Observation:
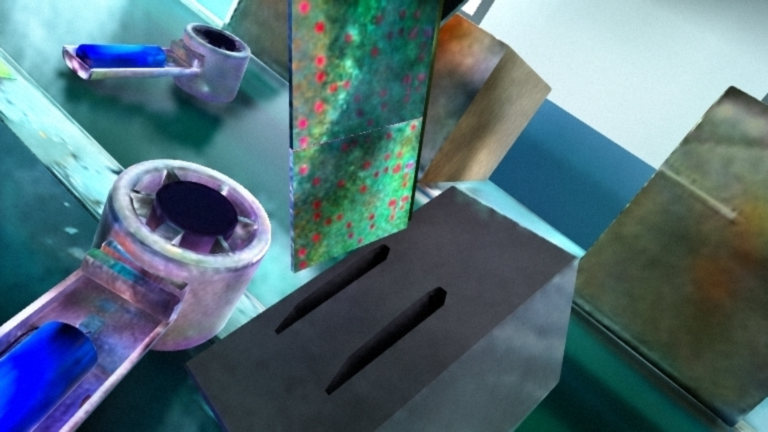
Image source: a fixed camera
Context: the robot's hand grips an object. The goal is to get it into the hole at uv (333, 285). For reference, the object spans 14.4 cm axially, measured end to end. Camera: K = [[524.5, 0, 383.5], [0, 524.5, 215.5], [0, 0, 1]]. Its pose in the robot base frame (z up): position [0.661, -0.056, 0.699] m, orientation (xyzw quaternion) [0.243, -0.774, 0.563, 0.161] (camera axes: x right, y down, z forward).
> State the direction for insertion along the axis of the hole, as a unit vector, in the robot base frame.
[-0.51, -0.46, -0.73]
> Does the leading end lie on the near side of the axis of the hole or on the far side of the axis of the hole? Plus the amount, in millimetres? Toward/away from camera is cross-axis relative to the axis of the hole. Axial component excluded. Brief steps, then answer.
Leading end at (354,242), hole at (333,285)
Gap along the axis ≈ 11.4 mm
Pushed straight in, it lands at (362,276)
Its miss has a component of 1.1 px to the far side
Scale that way ≈ 3.08 px/mm
Offset = 1.1 / 3.08 = 0.4 mm
=> far side, 0.4 mm
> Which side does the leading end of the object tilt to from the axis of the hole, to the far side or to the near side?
near side
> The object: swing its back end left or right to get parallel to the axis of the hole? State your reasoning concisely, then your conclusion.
Leading end at (354,242)
30 mm back along its center line: (364,119)
If it were straight, that would be at (327,129)
The difference has a component of 38.3 px right
At about 5.23 px/mm, that's 38.3 / 5.23 = 7.3 mm
Its back end leans asin(7.3 / 30) = 14° that way, so its leading end points left
=> left
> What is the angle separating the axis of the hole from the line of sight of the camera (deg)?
43°
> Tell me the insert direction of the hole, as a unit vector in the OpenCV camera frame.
[0.13, 0.74, 0.66]
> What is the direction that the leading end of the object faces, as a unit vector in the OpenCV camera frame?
[-0.09, 0.82, 0.57]
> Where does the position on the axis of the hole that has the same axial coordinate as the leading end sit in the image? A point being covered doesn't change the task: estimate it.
(323,251)
